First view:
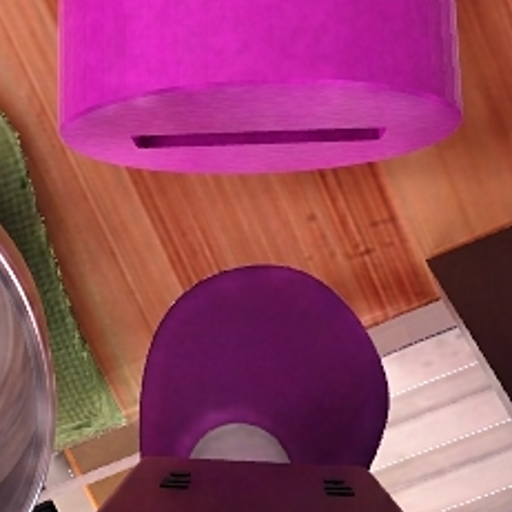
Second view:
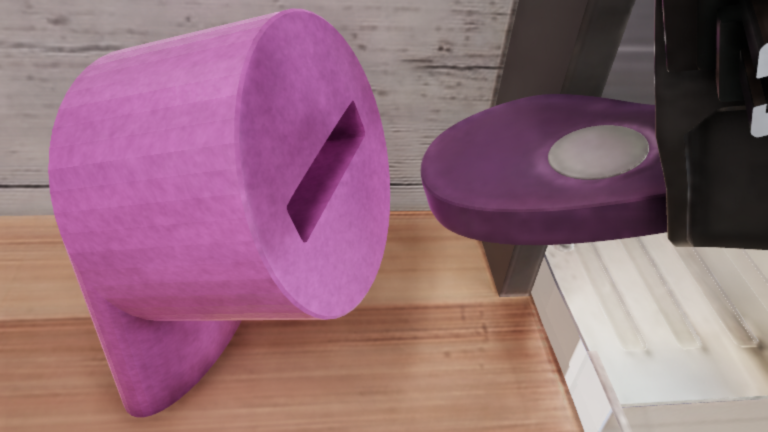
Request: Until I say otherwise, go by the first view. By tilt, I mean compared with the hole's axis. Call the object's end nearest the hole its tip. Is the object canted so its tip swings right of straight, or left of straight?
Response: Right
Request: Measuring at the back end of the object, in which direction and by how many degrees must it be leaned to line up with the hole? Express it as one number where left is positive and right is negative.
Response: -2°
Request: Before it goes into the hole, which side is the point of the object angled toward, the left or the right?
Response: It's angled toward the right.
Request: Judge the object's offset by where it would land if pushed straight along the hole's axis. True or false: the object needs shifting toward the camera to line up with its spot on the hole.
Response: True
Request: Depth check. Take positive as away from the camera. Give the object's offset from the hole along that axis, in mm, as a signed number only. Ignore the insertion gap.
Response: +4.5
